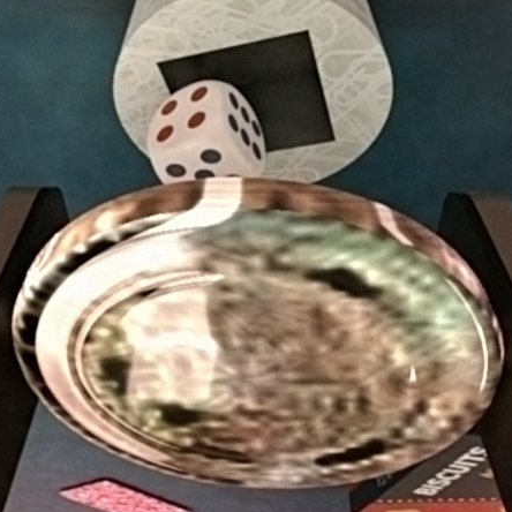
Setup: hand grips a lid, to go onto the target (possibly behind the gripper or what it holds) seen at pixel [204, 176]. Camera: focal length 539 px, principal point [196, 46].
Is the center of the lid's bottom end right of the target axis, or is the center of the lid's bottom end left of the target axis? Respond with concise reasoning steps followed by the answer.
Leading end at [247, 348], target at [204, 176]
Gap along the axis ≈ 32.4 mm
Pushed straight on, it lands at [246, 159]
Its miss has a component of 41.2 px right
Scale that way ≈ 5.52 px/mm
Offset = 41.2 / 5.52 = 7.5 mm
Answer: Right
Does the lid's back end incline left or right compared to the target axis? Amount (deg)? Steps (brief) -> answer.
Leading end at [247, 348]
10 mm back along its center line: [247, 435]
If it were straight, that would be at [247, 439]
The difference has a component of 1.1 px left
At about 8.79 px/mm, that's 1.1 / 8.79 = 0.1 mm
Its back end leans asin(0.1 / 10) = 1° that way, so its leading end points right
Answer: 1° left
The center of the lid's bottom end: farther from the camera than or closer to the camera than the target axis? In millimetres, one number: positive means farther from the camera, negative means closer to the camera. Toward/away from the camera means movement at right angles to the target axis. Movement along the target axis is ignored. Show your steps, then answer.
Leading end at [247, 348], target at [204, 176]
Gap along the axis ≈ 32.4 mm
Pushed straight on, it lands at [246, 159]
Its miss has a component of 19.3 px closer to the camera
Scale that way ≈ 3.7 px/mm
Offset = 19.3 / 3.7 = 5.2 mm
Answer: -5.2
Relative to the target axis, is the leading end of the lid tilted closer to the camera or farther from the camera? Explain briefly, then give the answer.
Leading end at [247, 348]
10 mm back along its center line: [247, 435]
If it were straight, that would be at [247, 439]
The difference has a component of 3.7 px closer to the camera
At about 3.3 px/mm, that's 3.7 / 3.3 = 1.1 mm
Its back end leans asin(1.1 / 10) = 6° that way, so its leading end points farther from the camera
Answer: Farther
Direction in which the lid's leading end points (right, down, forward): [0.08, -0.50, 0.86]
